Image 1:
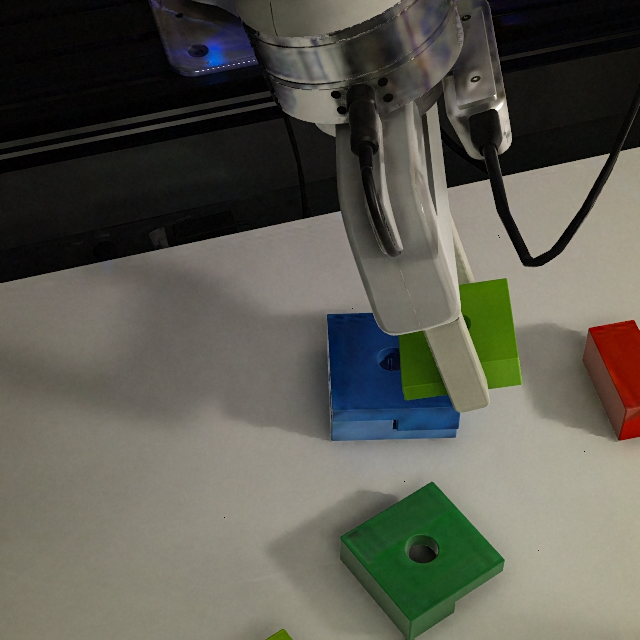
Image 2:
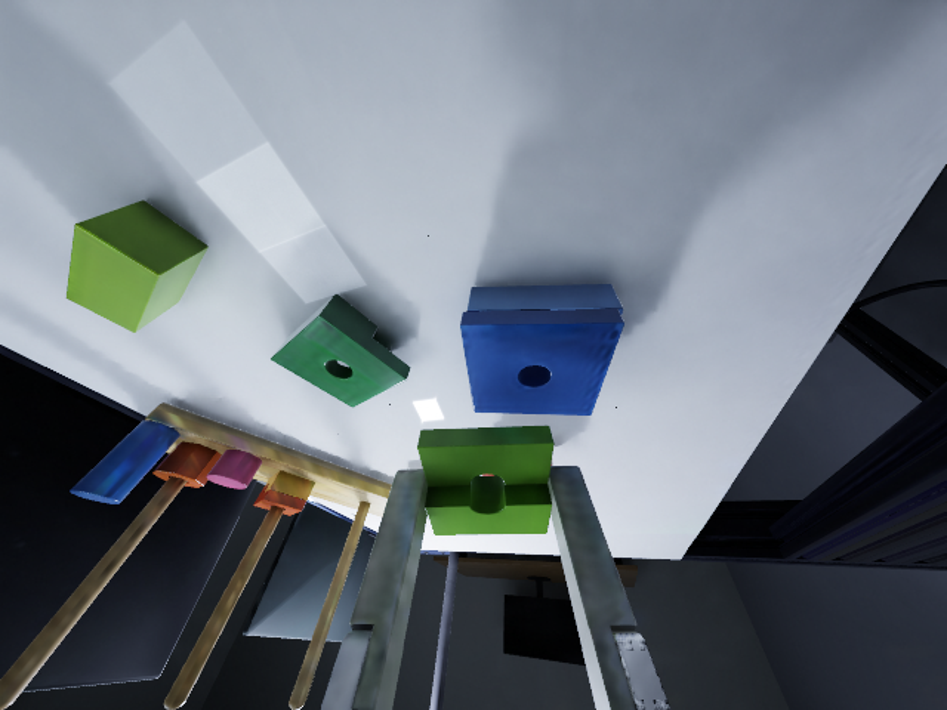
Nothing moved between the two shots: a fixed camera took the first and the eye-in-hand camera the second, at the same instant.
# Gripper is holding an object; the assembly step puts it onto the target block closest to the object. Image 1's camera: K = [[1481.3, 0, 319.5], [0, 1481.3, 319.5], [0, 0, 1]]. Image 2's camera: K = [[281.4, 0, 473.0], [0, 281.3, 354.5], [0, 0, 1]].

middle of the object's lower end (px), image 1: (458, 351)
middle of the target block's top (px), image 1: (392, 358)
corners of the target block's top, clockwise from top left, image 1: (326, 313), (449, 309), (462, 407), (331, 411)
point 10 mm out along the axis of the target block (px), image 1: (393, 347)
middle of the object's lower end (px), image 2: (486, 466)
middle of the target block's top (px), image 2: (534, 376)
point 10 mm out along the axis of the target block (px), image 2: (535, 392)
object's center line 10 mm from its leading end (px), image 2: (487, 484)
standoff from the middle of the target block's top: 33.9 mm
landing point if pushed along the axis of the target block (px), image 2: (490, 410)
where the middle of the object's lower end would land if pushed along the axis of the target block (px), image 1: (454, 391)

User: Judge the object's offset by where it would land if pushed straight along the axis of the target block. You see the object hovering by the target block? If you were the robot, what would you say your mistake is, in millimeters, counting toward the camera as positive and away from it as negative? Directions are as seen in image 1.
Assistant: +19.6 mm

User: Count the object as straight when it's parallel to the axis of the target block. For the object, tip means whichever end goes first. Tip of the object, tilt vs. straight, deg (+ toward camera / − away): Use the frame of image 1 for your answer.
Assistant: 4°

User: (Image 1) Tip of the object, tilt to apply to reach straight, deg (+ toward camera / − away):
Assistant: -4°

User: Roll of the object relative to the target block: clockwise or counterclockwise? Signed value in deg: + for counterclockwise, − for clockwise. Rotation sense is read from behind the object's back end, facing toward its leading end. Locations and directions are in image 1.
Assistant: -1

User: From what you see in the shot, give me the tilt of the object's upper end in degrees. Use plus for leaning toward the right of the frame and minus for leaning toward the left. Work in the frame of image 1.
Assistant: -11°

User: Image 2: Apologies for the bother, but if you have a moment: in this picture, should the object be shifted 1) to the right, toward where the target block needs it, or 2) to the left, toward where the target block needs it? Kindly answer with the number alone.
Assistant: 1

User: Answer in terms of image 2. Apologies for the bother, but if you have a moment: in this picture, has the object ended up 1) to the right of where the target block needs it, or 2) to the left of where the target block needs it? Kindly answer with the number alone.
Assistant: 2

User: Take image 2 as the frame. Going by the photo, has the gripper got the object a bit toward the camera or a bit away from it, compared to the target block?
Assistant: A bit away from the camera, 32.0 mm.

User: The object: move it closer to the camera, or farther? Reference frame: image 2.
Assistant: Closer
